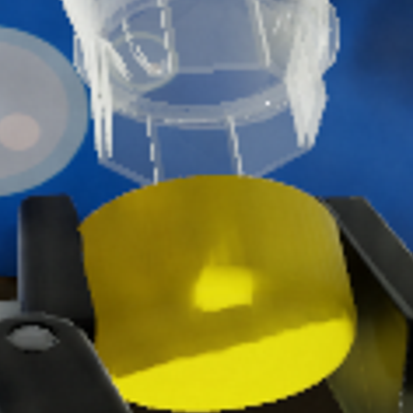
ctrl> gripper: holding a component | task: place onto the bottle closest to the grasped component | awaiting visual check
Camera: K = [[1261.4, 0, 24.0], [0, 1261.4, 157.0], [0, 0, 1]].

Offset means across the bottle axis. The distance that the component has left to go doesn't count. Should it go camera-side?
Yes.
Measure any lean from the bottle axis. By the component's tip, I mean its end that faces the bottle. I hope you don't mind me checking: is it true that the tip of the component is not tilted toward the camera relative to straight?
Yes
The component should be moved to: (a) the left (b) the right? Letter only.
b
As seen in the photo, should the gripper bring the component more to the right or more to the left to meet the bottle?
It should bring it more to the right.
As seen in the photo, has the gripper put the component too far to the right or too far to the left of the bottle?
It has put it too far to the left.
